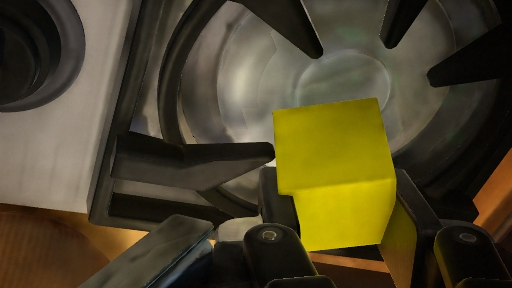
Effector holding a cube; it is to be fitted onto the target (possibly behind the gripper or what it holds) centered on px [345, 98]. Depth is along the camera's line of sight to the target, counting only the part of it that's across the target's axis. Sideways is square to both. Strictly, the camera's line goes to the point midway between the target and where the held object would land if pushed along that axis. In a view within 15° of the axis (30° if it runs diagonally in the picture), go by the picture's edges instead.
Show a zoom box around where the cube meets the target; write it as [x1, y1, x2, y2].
[190, 0, 460, 270]
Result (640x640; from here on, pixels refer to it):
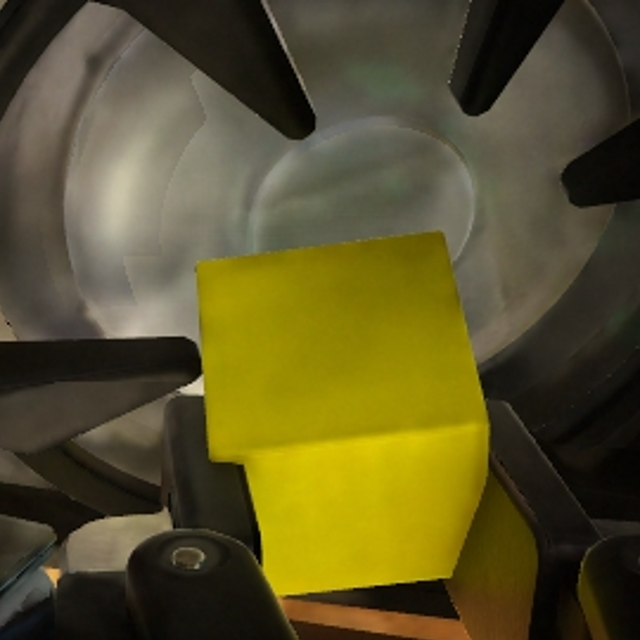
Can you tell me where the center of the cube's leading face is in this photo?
[325, 325]
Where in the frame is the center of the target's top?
[367, 232]
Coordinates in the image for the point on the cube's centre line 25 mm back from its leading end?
[350, 489]
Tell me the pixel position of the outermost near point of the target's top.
[332, 148]
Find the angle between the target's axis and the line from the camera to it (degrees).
38°
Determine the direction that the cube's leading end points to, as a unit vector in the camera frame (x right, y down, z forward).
[-0.03, -0.75, 0.66]
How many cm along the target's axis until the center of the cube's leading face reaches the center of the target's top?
1.60 cm
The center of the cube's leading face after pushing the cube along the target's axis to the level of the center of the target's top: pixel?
[296, 251]
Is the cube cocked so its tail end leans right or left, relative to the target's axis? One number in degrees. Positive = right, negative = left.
-10
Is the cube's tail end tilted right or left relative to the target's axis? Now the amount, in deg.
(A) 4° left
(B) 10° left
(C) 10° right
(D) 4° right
B
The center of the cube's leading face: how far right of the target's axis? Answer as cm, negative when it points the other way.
-0.96
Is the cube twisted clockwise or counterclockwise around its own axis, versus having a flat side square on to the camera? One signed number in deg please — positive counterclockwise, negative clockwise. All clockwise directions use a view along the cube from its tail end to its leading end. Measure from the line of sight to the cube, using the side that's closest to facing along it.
-2
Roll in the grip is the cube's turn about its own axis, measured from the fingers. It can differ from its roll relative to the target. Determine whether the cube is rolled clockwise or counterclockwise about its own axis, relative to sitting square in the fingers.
counterclockwise
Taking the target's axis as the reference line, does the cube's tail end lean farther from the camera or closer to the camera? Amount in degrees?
farther, 6°
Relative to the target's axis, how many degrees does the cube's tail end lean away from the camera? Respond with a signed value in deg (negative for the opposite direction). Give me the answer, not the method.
6
